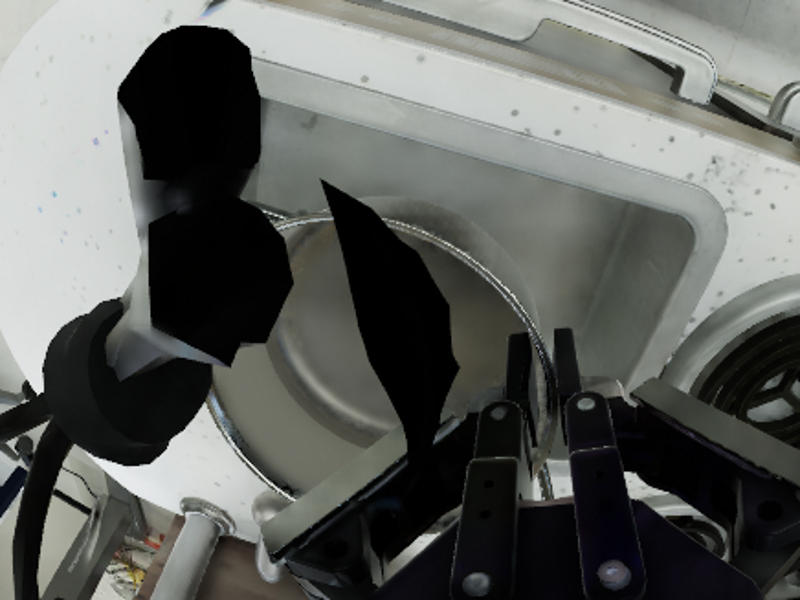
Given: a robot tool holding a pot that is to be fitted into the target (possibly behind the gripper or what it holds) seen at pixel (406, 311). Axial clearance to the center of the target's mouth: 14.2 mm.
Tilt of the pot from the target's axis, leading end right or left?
right

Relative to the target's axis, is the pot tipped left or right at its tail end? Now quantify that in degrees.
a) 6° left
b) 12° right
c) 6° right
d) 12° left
a

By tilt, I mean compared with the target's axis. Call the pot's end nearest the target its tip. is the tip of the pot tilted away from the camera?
yes

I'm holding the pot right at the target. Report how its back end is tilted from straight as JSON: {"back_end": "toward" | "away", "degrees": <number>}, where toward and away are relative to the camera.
{"back_end": "toward", "degrees": 10}
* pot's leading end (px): (401, 327)
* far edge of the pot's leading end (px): (373, 418)
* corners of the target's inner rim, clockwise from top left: (195, 77), (706, 222), (580, 465), (186, 360)
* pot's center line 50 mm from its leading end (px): (369, 385)
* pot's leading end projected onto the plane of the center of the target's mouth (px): (406, 308)
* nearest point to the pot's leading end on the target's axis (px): (401, 329)
